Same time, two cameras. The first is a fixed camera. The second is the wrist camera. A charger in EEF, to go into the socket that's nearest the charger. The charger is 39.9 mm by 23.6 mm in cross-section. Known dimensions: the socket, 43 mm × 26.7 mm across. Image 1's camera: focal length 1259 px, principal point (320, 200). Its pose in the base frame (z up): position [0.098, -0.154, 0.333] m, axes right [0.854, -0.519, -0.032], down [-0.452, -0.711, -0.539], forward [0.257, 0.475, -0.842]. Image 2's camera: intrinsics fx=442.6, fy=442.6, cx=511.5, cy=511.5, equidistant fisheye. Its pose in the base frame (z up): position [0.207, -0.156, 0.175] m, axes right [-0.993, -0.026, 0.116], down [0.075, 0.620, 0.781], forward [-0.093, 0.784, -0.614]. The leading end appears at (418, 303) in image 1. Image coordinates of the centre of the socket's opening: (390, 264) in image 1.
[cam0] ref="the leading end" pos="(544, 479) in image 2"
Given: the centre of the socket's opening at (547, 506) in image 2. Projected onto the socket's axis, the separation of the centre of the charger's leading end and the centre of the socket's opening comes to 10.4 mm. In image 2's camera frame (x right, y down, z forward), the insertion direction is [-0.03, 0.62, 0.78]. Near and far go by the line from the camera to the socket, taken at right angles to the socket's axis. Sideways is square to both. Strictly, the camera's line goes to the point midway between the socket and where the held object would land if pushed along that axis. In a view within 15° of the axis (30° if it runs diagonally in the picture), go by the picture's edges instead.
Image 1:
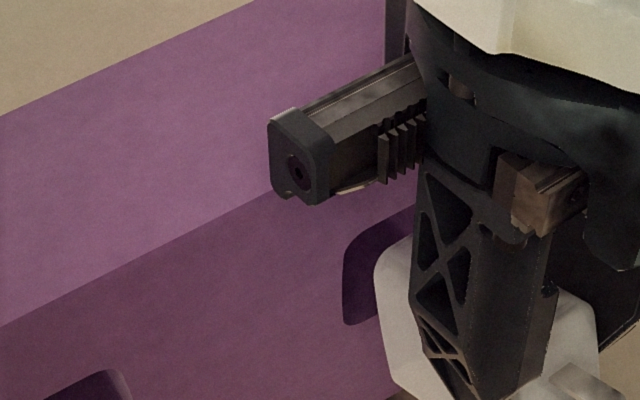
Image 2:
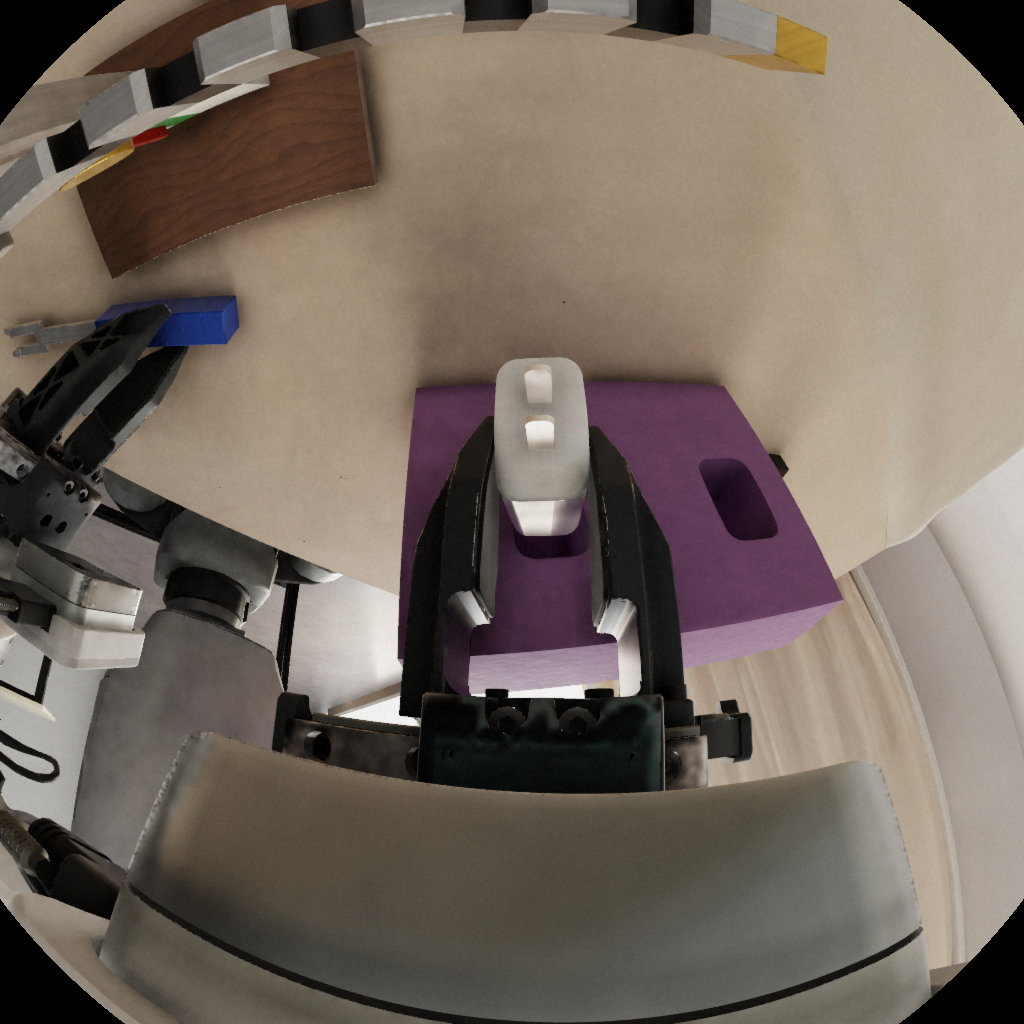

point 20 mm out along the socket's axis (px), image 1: (439, 329)
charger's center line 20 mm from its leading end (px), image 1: (478, 341)
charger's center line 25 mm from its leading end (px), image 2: (542, 452)
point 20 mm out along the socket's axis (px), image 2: (552, 467)
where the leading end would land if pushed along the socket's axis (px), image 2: (542, 498)
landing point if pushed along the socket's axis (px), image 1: (394, 270)

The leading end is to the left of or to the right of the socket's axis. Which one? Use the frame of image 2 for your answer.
left

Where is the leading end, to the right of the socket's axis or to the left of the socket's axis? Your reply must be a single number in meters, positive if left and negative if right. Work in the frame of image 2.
0.0020

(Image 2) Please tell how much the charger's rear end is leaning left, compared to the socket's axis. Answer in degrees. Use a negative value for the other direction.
3

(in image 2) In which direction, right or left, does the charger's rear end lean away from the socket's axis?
left

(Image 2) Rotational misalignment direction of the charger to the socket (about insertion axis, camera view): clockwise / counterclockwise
clockwise

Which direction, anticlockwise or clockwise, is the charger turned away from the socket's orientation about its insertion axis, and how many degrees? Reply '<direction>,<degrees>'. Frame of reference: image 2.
clockwise,6

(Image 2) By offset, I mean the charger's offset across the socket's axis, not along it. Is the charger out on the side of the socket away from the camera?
Yes

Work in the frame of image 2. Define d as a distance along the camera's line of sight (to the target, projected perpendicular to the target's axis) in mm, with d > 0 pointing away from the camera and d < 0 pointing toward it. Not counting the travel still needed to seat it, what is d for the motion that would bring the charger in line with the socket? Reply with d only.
-3.5

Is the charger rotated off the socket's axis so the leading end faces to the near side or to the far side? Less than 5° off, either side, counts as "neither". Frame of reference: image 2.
far side

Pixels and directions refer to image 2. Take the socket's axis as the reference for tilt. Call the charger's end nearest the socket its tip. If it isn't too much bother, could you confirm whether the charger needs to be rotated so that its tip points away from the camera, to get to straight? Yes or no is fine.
No
